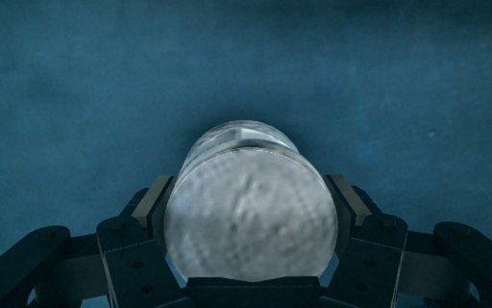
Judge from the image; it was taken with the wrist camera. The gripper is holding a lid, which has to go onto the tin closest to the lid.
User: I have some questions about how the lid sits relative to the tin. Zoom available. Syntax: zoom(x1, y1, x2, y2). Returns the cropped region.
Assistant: zoom(120, 18, 410, 308)
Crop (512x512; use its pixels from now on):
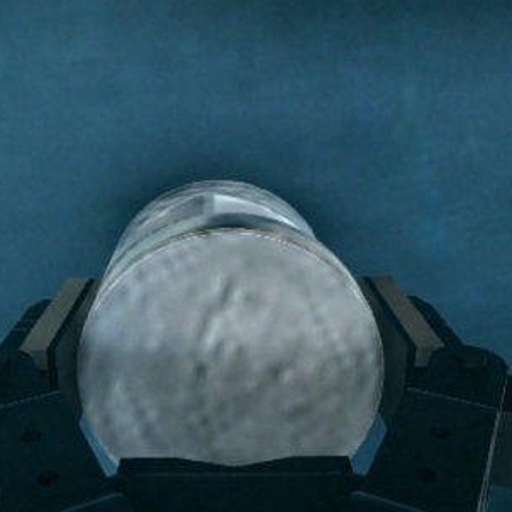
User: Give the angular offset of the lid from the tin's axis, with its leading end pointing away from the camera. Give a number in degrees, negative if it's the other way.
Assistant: 5
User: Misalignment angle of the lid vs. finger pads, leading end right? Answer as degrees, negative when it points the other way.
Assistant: 0
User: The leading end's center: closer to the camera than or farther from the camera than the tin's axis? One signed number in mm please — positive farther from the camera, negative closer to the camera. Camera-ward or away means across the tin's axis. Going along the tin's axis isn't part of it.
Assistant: 0.2
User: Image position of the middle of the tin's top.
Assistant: [218, 341]
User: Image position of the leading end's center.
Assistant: [229, 354]
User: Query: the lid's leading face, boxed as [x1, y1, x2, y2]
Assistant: [85, 212, 372, 483]
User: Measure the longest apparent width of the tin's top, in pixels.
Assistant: 262 px
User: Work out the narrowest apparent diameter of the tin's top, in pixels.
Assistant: 235 px
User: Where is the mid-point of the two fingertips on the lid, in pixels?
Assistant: [229, 317]
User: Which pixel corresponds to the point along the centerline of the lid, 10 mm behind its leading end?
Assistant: [230, 373]
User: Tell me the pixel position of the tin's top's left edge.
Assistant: [86, 344]
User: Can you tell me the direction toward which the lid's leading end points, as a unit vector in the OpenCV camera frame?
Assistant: [0.00, -0.22, 0.98]
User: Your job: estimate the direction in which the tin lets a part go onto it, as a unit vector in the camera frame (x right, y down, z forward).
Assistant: [-0.01, -0.30, 0.96]
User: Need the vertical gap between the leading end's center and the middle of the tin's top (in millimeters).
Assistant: 5.8 mm
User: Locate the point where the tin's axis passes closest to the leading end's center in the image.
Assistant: [218, 353]
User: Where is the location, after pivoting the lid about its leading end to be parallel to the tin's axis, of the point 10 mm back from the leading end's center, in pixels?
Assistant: [230, 377]
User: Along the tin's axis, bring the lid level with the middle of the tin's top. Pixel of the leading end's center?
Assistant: [229, 341]
